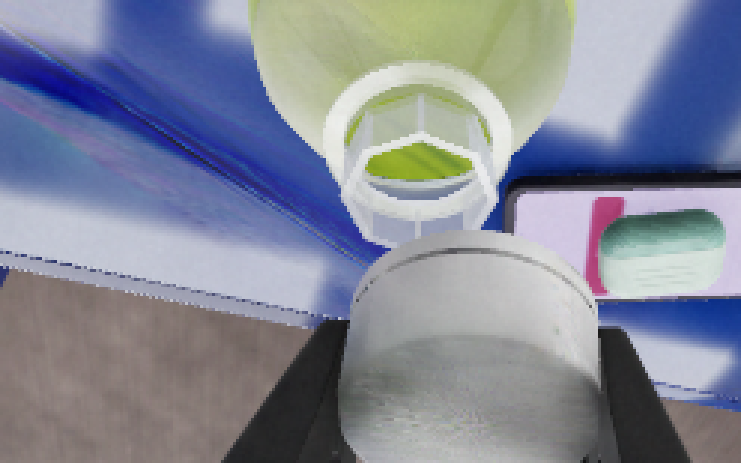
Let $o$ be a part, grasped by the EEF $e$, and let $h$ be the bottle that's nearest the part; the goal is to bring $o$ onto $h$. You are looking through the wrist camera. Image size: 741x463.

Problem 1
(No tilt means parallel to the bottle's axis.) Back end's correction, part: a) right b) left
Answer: a
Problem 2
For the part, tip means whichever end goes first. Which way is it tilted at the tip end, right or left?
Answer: right
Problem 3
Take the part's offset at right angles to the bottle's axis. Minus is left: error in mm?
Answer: 7.1 mm
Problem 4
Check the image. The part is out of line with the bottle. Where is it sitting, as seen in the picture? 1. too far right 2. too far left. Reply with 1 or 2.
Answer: 1
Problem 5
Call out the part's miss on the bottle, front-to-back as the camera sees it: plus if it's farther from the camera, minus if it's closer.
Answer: -6.3 mm
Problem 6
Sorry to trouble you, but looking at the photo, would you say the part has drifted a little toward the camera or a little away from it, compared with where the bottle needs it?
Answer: toward
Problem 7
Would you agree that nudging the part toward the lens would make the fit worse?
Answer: Yes
